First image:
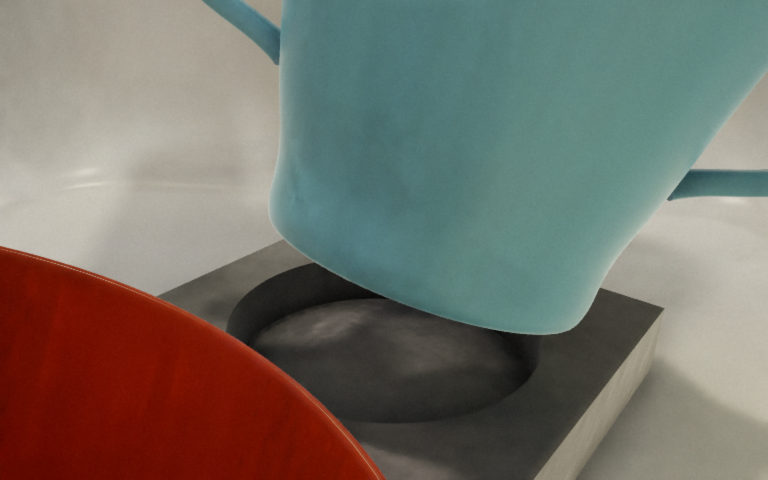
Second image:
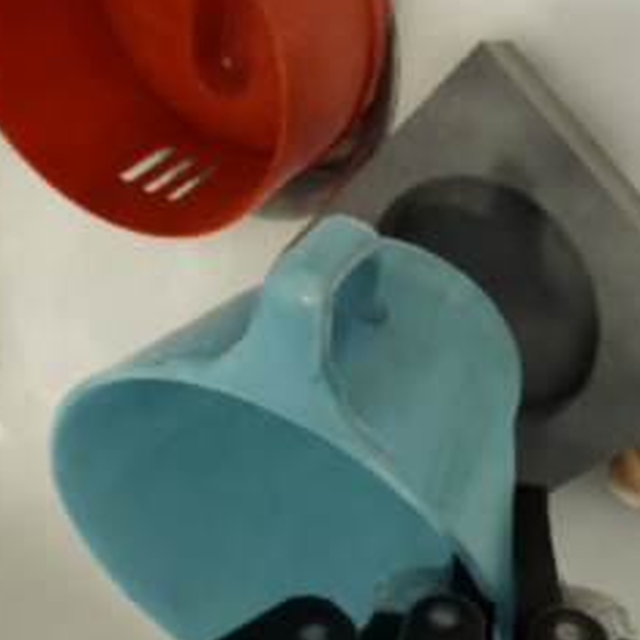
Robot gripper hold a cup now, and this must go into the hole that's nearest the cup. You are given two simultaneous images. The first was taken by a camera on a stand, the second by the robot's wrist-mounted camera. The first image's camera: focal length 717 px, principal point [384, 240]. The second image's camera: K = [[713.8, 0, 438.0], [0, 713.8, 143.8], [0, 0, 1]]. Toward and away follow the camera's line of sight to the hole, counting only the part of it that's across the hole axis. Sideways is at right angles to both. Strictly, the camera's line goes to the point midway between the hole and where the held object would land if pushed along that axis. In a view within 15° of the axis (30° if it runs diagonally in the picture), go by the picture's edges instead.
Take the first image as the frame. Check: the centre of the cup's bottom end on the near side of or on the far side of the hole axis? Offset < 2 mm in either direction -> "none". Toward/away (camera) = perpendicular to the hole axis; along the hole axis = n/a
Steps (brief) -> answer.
The first image: leading end at [420, 267], hole at [384, 323]
The second image: leading end at [397, 339], hole at [470, 305]
Let g be the gap along the axis, d the offset away from the first image's camera, and s the offset to the right in the first image
s ≈ 7.2 mm
In the first image it looks 12.1 mm out along the axis: 0.86 g + 0.52 d - 0.01 s = 12.1
In the second image it looks 20.8 mm out along the axis: 0.56 g - 0.49 d + 0.67 s = 20.8
Solving: g = 20.0 mm, d = -9.7 mm
Answer: Near side
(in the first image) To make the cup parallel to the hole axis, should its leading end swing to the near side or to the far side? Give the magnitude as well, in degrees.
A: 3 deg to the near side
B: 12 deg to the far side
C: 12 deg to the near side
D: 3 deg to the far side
B
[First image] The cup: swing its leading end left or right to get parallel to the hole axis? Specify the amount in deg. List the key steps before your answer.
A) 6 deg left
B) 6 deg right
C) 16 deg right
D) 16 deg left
Leading end at [420, 267]
50 mm back along its center line: [504, 35]
If it were straight, that would be at [436, 23]
The difference has a component of 72.4 px right
At about 5.27 px/mm, that's 72.4 / 5.27 = 13.7 mm
Its rear end leans asin(13.7 / 50) = 16° that way, so its leading end points left
Answer: C
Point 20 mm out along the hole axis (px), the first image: [388, 246]
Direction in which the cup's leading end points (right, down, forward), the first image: [-0.32, 0.92, 0.21]
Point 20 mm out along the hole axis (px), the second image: [434, 330]
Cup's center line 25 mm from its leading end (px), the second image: [355, 411]
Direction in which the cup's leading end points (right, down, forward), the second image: [0.35, -0.44, 0.83]
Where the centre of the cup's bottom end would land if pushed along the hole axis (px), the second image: [435, 314]
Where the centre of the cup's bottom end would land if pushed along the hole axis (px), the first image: [415, 347]
